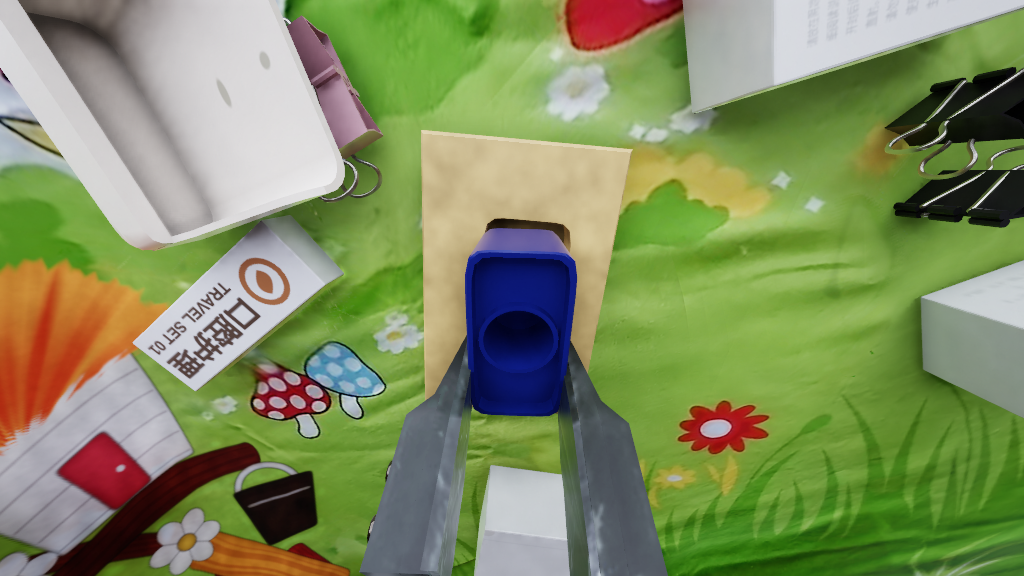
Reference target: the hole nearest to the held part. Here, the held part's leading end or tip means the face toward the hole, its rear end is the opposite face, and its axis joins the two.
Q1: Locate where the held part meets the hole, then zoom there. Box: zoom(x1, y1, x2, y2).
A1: zoom(340, 160, 650, 470)
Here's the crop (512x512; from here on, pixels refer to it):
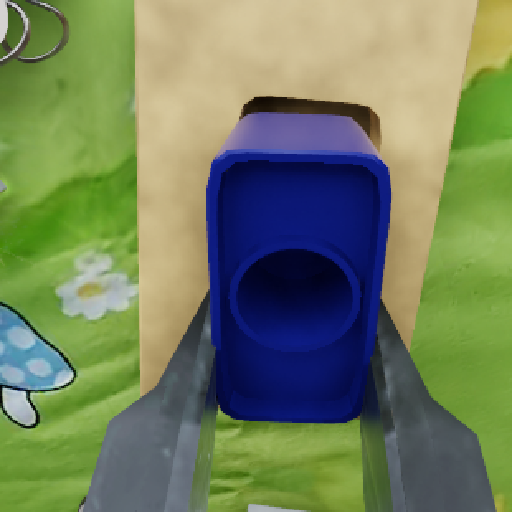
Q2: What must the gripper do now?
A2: Swing the held part's rear end 5° toward the viewer, pivoting on its leading end. Twist it 3° clockwise, as seen from its rear end. Then push it straight in.
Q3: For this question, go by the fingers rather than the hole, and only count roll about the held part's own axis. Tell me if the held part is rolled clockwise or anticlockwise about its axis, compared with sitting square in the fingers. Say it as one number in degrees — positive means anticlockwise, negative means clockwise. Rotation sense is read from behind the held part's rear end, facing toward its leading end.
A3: 1
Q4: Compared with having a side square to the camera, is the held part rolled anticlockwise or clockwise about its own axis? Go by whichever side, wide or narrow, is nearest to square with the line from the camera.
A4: Clockwise
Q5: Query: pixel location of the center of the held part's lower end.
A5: (294, 230)
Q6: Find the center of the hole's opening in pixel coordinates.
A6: (299, 228)
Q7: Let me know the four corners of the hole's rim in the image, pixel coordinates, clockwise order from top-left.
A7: (237, 93), (387, 106), (351, 341), (225, 331)
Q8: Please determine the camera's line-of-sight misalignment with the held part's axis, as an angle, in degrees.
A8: 27
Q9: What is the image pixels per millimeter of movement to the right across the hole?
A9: 5.1
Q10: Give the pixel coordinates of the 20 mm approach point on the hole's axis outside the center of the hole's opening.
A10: (301, 275)
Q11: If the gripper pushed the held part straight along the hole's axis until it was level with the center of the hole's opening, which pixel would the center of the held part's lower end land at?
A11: (294, 226)
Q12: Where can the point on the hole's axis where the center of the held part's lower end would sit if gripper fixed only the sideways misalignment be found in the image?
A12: (299, 231)
